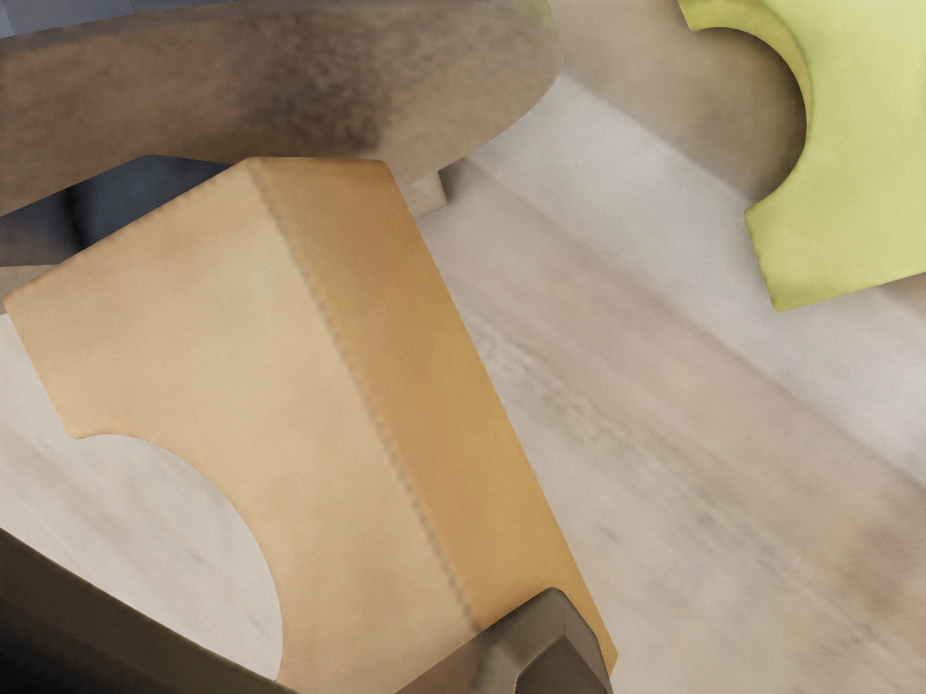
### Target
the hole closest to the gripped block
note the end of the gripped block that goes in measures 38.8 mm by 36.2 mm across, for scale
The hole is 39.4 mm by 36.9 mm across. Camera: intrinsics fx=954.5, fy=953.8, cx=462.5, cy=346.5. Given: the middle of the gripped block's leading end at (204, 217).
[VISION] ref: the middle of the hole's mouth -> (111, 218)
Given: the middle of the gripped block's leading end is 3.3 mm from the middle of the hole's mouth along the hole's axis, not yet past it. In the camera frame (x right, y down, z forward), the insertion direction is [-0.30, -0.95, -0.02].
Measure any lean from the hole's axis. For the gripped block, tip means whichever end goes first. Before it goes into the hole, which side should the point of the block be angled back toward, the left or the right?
It should be angled back toward the right.
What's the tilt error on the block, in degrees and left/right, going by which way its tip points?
7.3° left
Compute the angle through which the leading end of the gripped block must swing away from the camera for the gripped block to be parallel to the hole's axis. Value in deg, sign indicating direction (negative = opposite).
+0.6
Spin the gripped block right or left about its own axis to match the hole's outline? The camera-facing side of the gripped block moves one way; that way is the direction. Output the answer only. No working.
right
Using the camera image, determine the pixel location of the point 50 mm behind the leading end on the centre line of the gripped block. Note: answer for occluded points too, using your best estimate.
(371, 570)
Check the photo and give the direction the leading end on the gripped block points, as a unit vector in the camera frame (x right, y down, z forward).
[-0.42, -0.91, -0.06]
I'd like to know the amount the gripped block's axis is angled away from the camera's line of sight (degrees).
80.3°
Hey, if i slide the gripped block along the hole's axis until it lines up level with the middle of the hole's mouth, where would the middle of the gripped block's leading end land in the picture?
(196, 192)
